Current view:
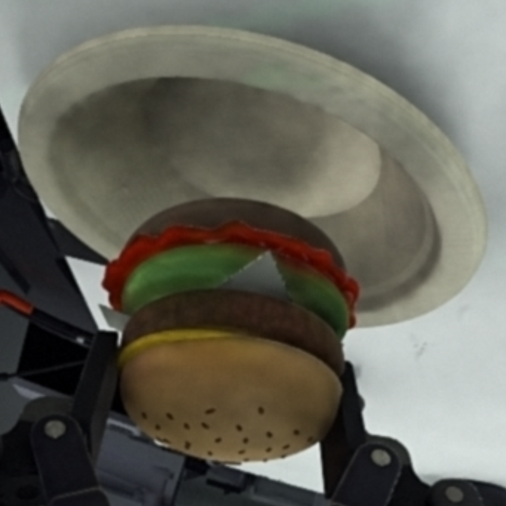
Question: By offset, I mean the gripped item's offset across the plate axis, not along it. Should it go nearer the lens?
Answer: Yes
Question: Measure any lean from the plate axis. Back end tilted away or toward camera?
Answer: toward
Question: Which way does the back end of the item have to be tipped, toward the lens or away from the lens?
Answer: Away from the lens
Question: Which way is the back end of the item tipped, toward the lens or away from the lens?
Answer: Toward the lens
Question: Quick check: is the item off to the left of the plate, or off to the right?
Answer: It's off to the right.
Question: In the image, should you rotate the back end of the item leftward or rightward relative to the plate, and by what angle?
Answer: Leftward, 9°
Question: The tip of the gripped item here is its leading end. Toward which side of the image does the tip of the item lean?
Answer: Left
